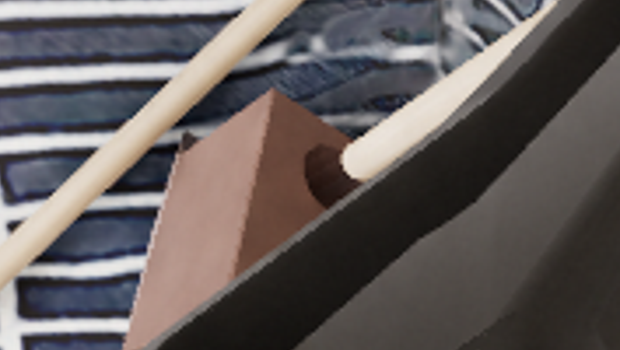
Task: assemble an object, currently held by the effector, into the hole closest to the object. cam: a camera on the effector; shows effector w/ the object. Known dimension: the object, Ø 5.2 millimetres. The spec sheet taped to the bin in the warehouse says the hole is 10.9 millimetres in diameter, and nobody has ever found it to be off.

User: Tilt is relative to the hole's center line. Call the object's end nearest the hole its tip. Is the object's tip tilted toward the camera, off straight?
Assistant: No.
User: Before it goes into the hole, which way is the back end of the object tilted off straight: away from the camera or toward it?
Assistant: The back end is tilted 16° toward the camera.
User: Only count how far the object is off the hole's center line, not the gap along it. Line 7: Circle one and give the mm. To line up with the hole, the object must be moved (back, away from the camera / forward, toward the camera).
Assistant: Back, away from the camera, 3.9 mm
